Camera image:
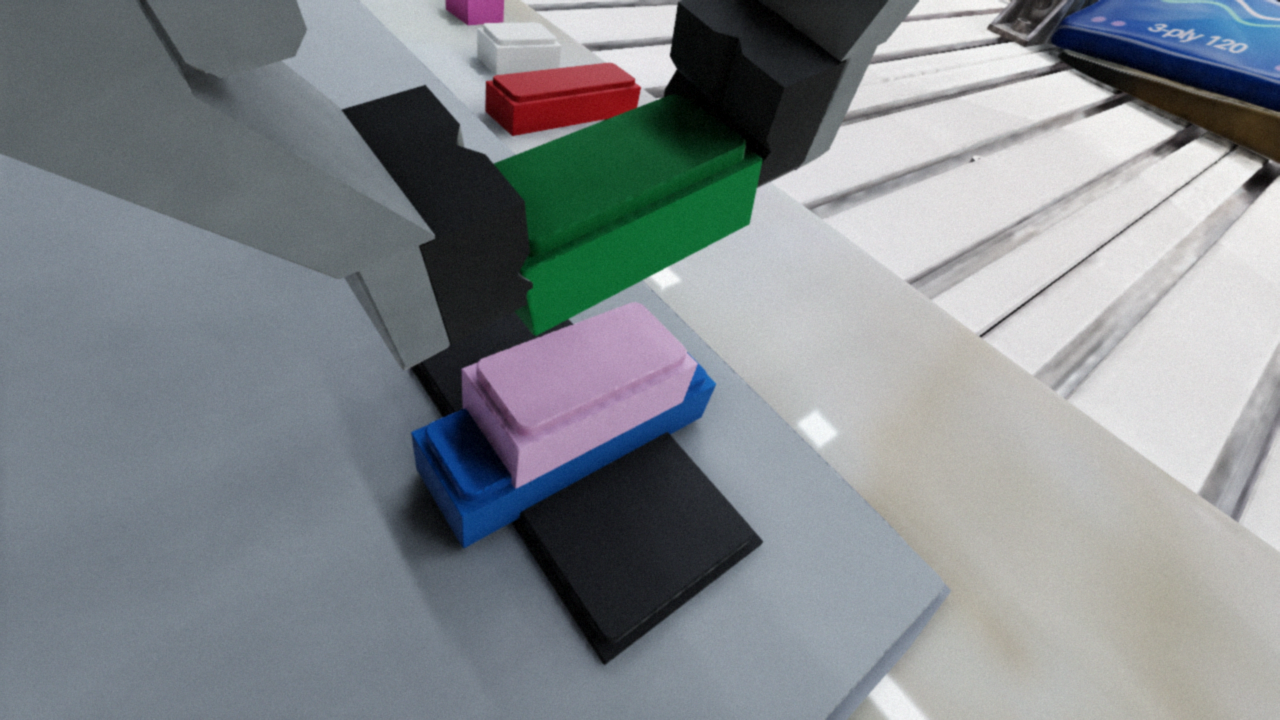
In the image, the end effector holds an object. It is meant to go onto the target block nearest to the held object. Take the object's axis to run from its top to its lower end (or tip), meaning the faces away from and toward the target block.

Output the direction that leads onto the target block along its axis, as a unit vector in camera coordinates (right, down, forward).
[-0.20, 0.67, 0.72]
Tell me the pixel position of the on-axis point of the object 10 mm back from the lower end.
[611, 170]
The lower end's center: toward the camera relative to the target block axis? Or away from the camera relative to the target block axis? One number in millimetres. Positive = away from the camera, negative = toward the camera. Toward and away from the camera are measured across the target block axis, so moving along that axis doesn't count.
2.4
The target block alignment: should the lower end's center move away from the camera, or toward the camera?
toward
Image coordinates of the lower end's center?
[613, 238]
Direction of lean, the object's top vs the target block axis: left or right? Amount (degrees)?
left, 10°
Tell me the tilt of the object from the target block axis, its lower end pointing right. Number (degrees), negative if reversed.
10
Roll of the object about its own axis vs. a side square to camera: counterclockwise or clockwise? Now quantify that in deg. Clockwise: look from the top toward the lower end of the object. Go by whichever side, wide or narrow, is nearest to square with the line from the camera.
counterclockwise, 33°
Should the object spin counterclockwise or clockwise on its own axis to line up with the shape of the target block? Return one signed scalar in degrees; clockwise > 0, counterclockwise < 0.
-1
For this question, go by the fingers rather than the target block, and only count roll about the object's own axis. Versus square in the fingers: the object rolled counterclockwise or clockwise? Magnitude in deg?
clockwise, 1°
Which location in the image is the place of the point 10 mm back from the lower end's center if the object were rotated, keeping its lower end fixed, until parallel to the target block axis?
[627, 166]
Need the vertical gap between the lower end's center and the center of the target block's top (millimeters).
19.6 mm
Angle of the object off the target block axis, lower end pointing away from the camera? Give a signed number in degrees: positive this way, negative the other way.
7
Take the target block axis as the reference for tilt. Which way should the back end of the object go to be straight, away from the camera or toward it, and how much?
Away from the camera, 7 degrees.
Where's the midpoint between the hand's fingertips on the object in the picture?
[604, 221]
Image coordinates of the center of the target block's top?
[588, 356]
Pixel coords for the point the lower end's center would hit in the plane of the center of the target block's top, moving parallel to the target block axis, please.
[591, 345]
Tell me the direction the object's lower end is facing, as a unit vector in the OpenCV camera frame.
[-0.01, 0.60, 0.80]
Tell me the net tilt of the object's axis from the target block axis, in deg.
12°
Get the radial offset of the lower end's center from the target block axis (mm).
2.4 mm
